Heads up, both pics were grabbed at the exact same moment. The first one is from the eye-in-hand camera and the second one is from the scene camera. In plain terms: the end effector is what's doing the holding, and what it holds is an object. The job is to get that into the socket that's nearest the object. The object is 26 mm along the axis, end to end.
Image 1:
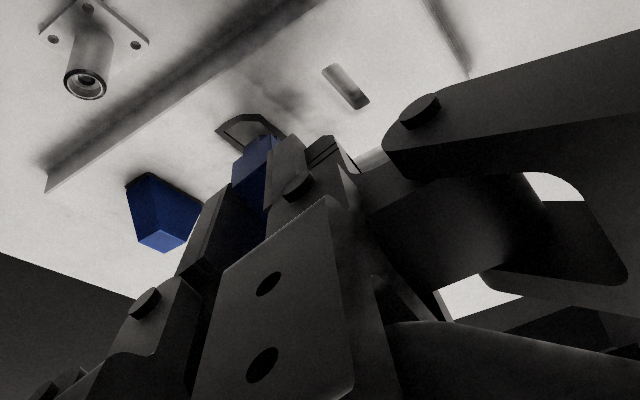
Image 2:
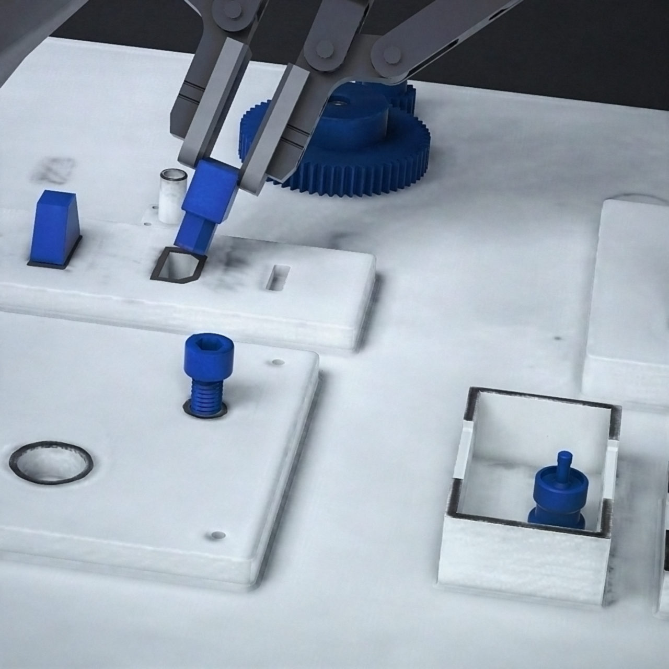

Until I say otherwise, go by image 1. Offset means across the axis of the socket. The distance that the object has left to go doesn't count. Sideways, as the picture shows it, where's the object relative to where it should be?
Too far right
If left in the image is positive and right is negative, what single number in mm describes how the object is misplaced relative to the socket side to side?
-4.5 mm
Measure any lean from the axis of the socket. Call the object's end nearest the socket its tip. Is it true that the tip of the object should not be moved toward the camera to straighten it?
No
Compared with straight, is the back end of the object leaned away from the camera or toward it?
Toward the camera
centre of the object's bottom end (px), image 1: [277, 160]
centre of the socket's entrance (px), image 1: [259, 141]
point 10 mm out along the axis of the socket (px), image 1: [261, 169]
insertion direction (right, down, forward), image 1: [-0.12, -0.81, 0.58]
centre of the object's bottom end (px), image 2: [191, 248]
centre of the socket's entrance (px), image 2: [179, 265]
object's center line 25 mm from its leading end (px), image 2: [222, 167]
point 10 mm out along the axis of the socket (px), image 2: [181, 234]
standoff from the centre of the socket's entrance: 7.3 mm
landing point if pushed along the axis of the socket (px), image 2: [189, 270]
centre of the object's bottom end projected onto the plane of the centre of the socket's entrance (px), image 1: [275, 140]
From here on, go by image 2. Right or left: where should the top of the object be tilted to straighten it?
left
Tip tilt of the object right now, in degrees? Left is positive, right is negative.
+18.1°
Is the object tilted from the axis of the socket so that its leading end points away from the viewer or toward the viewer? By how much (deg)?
toward, 19.1°
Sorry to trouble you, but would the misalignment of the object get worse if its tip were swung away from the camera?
No
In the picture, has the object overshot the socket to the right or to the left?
It has overshot to the right.
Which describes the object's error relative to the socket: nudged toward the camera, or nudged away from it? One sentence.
It's nudged toward the camera.
